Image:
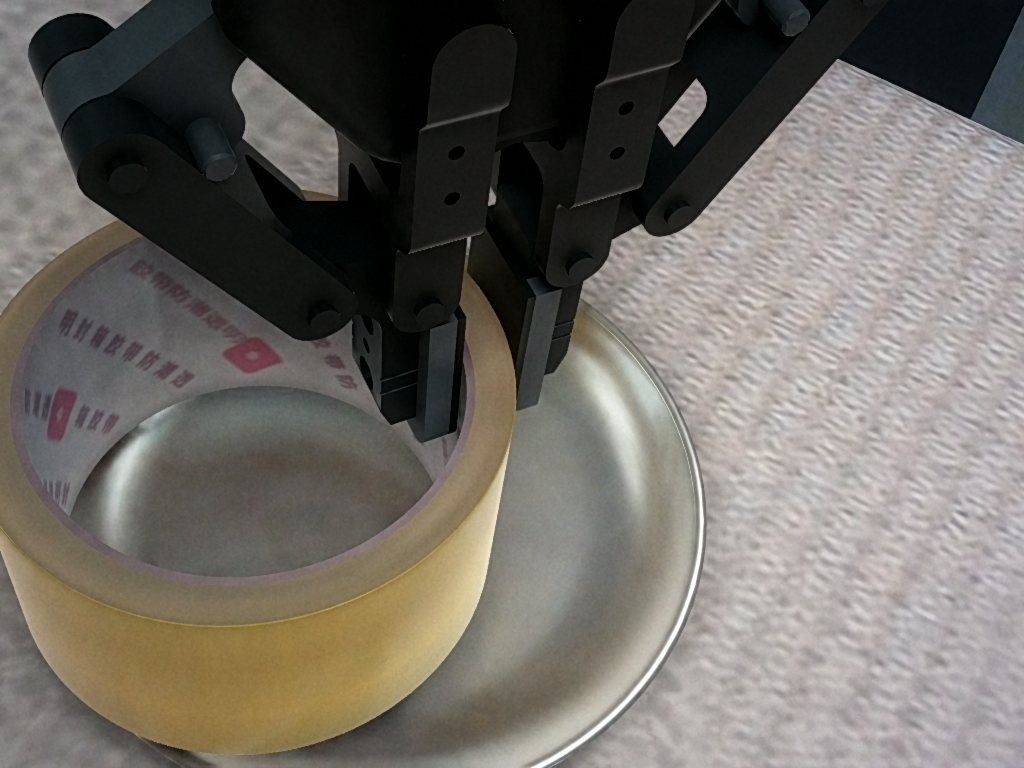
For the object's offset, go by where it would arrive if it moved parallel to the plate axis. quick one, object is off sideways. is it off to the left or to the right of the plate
to the left

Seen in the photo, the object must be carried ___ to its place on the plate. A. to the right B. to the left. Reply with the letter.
A

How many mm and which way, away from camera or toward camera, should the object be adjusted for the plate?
12 mm away from the camera.

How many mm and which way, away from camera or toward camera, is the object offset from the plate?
12 mm toward the camera.

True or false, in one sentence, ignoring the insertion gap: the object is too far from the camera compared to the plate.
False, it is not too far from the camera.
